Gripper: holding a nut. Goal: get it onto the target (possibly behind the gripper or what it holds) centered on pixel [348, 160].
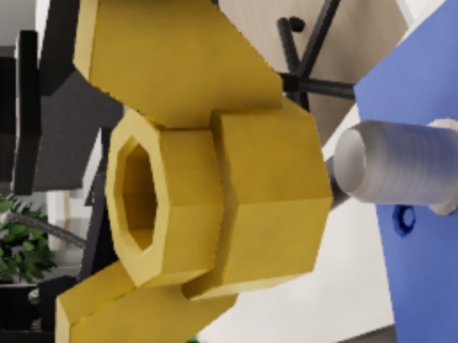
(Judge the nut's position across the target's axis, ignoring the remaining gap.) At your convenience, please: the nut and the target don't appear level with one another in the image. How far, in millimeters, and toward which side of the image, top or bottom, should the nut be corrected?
Toward the top, 5.9 mm
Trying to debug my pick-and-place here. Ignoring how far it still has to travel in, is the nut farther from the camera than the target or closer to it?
Farther
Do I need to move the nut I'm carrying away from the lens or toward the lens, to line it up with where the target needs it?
I need to move it toward the lens.
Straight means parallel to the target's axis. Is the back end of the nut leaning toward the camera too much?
Yes
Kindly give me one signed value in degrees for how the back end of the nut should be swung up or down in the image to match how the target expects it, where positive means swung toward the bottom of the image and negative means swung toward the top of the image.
-5°
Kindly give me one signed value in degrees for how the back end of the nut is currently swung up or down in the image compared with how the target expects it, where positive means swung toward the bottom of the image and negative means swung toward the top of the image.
+5°
